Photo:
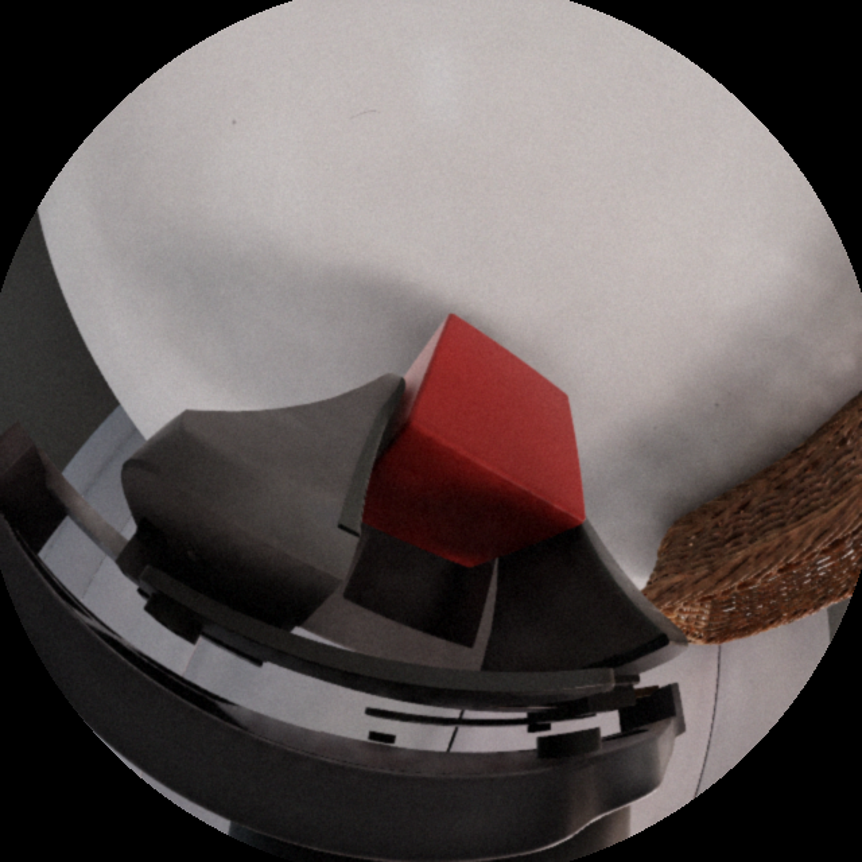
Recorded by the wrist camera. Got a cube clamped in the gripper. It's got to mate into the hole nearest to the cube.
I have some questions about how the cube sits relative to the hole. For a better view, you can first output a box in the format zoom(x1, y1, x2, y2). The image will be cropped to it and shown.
zoom(220, 250, 670, 700)
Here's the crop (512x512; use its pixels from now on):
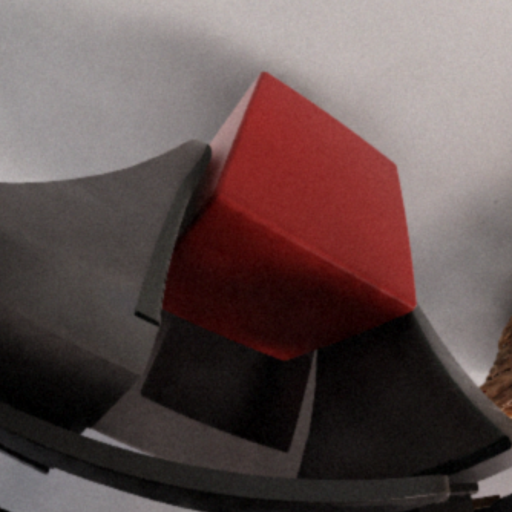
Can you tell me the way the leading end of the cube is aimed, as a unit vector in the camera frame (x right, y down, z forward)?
[-0.49, 0.53, 0.69]
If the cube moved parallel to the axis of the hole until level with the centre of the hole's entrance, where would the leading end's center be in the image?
(224, 269)
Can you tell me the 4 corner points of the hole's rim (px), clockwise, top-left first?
(205, 249), (322, 317), (288, 453), (138, 395)
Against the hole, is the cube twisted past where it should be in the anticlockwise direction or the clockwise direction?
anticlockwise
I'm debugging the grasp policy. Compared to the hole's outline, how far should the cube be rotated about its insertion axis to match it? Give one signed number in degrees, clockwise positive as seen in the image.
4°
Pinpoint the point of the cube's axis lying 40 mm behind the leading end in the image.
(311, 194)
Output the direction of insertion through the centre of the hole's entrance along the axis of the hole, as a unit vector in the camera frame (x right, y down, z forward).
[-0.49, 0.48, 0.73]
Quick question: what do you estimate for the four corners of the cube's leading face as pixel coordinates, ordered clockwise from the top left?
(187, 175), (301, 239), (284, 362), (132, 296)
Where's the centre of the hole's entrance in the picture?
(246, 353)
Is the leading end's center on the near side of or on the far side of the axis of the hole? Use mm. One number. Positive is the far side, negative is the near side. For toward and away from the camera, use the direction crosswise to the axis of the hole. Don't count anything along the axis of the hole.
+7.7
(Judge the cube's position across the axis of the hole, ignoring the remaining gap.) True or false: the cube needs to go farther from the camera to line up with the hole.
False
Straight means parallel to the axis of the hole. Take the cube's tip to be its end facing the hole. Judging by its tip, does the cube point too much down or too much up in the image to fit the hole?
down
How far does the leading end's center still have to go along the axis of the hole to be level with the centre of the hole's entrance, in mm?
5.3 mm
